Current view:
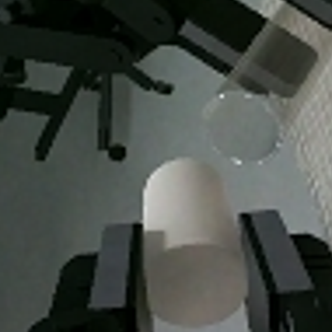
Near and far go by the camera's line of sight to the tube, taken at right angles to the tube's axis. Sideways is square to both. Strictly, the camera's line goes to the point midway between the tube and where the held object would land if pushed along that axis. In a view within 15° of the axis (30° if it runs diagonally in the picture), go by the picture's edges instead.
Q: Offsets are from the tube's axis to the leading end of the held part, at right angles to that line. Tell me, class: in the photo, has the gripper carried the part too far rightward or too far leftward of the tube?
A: It has carried it too far leftward.
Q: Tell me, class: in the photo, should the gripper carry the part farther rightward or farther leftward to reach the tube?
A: It should carry it farther rightward.
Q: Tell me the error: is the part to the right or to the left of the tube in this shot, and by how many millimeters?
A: To the left, 2.9 millimeters
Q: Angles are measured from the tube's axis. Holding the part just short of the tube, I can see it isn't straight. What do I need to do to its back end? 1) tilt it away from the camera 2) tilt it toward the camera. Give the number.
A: 1
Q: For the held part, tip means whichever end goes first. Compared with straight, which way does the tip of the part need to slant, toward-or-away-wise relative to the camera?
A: Toward the camera
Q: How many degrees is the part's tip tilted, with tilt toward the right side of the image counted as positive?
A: -21.5°
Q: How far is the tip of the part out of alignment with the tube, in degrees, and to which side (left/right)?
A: 21.5 degrees, left
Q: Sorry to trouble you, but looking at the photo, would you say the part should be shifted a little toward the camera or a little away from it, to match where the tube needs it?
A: away
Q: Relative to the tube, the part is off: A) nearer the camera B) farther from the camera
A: A
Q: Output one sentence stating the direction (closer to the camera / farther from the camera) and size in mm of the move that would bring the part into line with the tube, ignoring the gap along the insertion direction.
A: Move it 5.0 mm farther from the camera.
